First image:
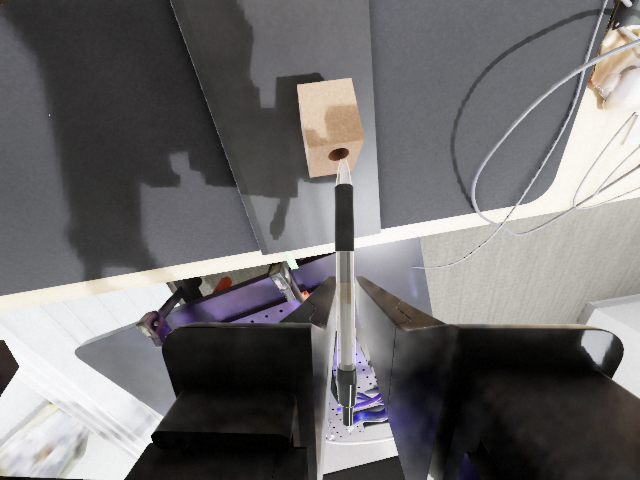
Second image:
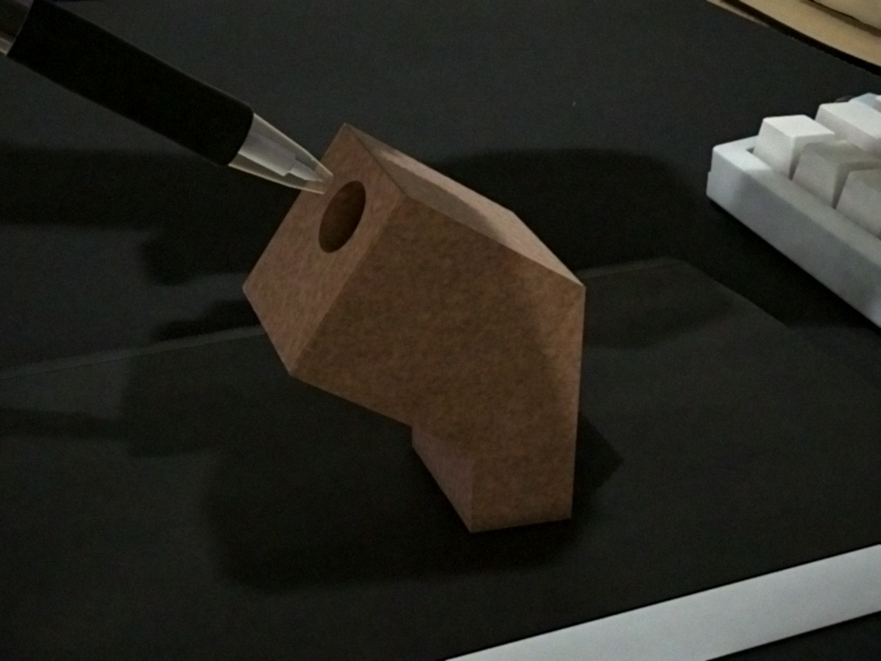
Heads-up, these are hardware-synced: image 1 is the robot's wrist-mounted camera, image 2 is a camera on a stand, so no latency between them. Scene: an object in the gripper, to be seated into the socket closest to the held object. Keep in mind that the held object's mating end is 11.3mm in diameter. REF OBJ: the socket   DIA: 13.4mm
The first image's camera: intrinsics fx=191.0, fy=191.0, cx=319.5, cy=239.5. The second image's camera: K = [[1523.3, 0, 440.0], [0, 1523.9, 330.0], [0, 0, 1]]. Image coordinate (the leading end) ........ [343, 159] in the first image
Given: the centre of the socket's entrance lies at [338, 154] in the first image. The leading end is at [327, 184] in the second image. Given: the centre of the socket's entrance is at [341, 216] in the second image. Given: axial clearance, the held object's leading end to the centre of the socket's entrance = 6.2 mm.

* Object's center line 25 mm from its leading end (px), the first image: [344, 200]
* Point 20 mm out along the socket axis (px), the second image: [244, 168]
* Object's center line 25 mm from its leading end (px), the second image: [194, 115]
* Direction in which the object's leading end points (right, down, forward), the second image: [0.83, 0.41, 0.38]
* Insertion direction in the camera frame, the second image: [0.77, 0.36, 0.53]
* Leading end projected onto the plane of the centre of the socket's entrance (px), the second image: [357, 198]
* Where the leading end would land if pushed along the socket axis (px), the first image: [341, 150]
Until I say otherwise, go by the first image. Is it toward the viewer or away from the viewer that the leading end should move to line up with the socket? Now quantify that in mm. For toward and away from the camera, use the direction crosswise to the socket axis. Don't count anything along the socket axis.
4 mm away
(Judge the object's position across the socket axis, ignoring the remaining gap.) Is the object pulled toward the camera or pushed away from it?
pulled
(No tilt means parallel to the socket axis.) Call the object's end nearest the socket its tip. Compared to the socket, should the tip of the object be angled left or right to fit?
Left.
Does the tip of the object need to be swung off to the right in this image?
No.
